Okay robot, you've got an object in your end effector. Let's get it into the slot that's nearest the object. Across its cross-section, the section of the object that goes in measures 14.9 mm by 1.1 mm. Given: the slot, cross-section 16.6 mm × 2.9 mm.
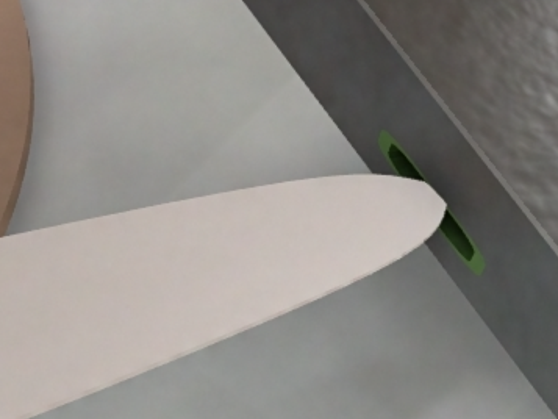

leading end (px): (434,195)
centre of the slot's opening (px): (430,201)
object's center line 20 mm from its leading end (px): (271,244)
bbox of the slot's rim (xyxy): [388, 143, 474, 261]
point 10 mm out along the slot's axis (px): (353,221)
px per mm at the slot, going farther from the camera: 5.2
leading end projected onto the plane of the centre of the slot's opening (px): (448,191)
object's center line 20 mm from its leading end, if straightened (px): (265,237)
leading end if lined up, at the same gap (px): (416,205)
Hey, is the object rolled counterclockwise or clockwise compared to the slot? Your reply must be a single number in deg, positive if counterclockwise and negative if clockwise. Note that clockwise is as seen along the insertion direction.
6
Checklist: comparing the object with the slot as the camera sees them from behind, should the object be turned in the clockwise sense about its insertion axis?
Yes
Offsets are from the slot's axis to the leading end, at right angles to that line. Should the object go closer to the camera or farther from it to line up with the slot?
Farther
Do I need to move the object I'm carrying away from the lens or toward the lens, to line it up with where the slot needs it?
I need to move it away from the lens.
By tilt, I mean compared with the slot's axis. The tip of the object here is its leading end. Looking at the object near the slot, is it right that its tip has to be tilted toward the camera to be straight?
Yes
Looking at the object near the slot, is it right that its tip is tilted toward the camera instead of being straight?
No
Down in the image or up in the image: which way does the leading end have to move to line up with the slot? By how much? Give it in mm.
0.6 mm down
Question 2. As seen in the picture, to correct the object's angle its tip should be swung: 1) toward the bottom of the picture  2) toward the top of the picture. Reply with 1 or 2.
1
